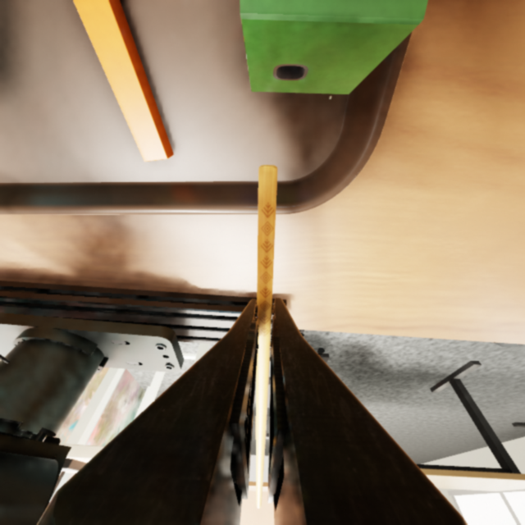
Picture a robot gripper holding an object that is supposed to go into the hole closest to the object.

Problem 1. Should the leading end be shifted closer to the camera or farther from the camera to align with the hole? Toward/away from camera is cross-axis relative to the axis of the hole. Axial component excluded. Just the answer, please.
Closer

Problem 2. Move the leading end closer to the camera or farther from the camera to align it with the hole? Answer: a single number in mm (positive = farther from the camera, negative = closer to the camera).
-8.8

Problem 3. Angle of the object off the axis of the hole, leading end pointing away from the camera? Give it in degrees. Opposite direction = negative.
1

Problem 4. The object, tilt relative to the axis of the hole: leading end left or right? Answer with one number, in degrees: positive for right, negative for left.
0

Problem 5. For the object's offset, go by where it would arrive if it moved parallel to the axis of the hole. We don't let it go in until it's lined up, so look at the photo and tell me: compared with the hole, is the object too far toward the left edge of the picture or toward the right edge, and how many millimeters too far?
Toward the left edge, 5.6 mm

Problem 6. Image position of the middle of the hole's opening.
(290, 72)

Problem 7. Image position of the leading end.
(268, 165)

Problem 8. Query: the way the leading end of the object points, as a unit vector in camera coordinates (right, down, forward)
[0.02, -0.93, -0.36]

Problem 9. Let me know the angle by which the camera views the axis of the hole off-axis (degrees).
70

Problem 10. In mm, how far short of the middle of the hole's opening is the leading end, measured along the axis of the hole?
23.1 mm

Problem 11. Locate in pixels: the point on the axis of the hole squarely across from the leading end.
(284, 164)

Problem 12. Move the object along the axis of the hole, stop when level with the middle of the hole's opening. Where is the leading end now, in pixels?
(270, 85)

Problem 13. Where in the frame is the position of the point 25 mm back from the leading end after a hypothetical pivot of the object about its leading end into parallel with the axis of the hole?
(265, 233)
